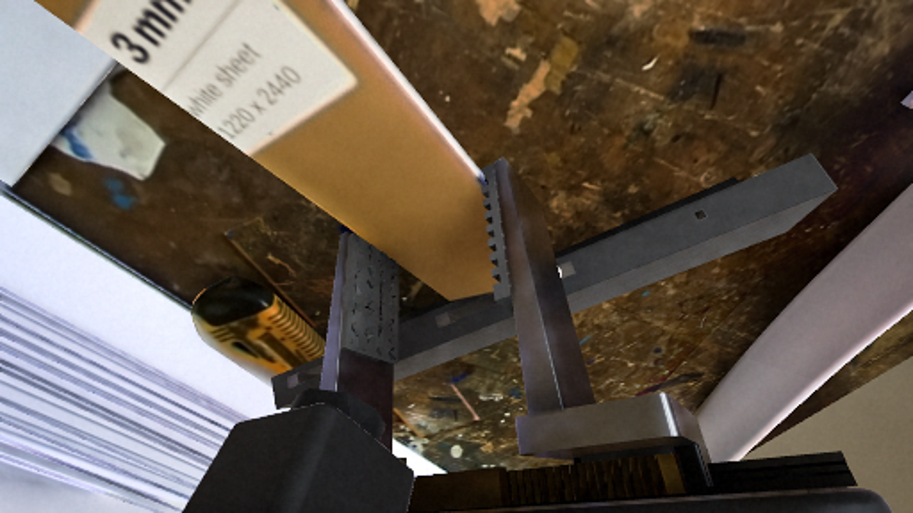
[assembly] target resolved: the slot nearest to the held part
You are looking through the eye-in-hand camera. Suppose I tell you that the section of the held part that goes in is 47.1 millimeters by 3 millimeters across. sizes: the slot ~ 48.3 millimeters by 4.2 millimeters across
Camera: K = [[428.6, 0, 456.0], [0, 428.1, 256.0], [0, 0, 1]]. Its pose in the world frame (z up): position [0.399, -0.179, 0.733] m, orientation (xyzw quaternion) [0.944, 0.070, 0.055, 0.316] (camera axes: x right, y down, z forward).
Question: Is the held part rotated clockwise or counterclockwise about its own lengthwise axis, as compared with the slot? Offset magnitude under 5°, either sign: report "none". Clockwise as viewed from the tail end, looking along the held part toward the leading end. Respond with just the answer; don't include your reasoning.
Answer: Clockwise
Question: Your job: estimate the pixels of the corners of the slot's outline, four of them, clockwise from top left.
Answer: (447, 312), (556, 267), (560, 277), (450, 322)
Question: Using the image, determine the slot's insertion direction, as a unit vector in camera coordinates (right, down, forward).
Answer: [0.34, 0.25, 0.91]
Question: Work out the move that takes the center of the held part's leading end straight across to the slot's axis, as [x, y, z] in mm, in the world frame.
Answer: [-2.7, -2.0, 0.0]
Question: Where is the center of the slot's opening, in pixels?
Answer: (502, 295)
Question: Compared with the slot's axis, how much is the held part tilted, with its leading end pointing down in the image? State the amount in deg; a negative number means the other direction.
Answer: 16
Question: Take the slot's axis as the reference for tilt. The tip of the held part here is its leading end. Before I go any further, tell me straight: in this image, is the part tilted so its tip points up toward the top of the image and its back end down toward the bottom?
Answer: No
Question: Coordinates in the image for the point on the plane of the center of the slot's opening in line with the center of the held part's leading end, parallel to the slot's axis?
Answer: (509, 292)
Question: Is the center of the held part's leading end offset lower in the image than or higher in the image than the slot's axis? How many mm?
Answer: 1.1 mm higher
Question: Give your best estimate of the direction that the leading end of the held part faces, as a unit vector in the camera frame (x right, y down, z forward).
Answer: [0.54, 0.48, 0.69]
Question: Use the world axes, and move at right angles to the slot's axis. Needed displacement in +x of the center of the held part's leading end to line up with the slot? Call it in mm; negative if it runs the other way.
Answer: -2.7
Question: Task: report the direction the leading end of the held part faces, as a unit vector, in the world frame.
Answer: [0.68, -0.69, -0.23]
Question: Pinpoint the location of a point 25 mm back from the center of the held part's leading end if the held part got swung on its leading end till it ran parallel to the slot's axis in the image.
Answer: (483, 273)
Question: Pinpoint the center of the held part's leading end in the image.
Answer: (502, 287)
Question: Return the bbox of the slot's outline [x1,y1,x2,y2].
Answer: [447, 267, 560, 322]
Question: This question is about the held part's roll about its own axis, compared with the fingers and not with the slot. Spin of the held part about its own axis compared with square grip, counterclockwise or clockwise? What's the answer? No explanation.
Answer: Clockwise
